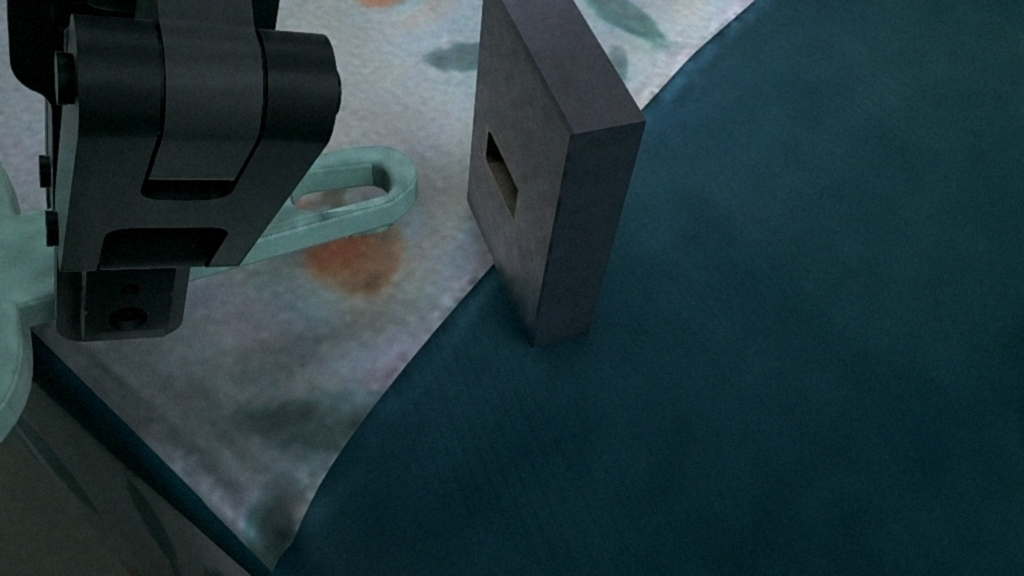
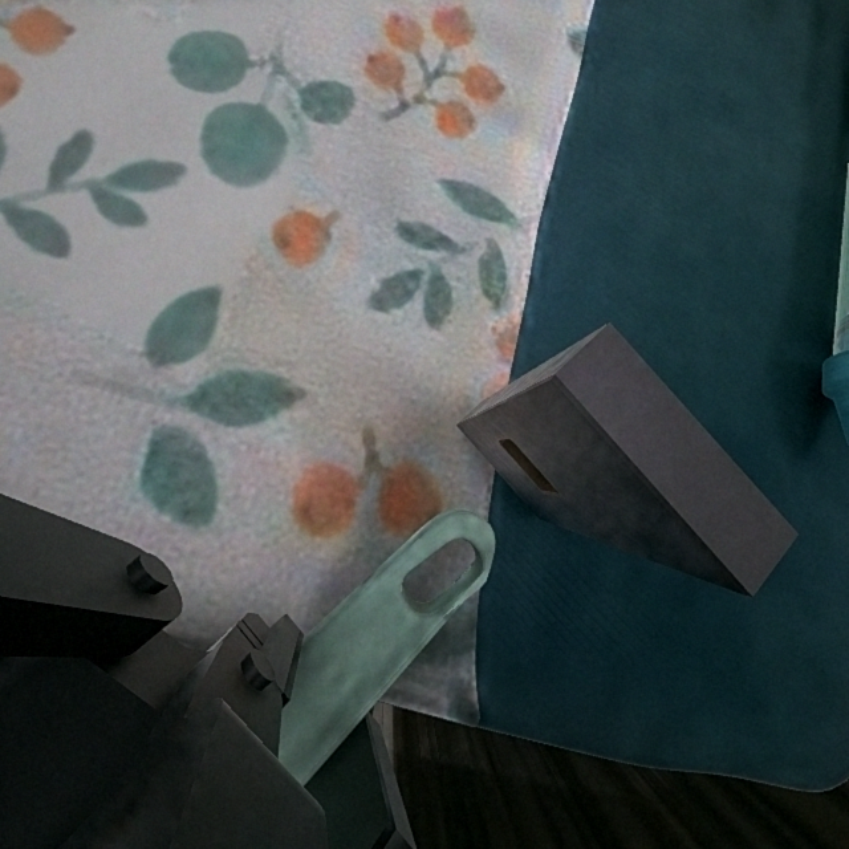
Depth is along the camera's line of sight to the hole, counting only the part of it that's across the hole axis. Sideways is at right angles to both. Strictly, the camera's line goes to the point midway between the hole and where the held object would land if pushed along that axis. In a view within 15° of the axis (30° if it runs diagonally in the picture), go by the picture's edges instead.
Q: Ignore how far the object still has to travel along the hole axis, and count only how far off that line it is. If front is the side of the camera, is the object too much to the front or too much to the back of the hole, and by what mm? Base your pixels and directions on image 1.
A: Too much to the front, 4 mm.

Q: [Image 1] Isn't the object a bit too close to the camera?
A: Yes

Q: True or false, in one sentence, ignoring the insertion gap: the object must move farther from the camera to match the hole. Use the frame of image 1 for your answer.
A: True, it must move farther from the camera.

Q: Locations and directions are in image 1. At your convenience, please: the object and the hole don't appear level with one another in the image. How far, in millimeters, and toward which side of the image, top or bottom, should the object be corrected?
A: Toward the bottom, 3 mm

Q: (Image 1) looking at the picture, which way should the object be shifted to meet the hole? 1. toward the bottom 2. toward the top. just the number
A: 1
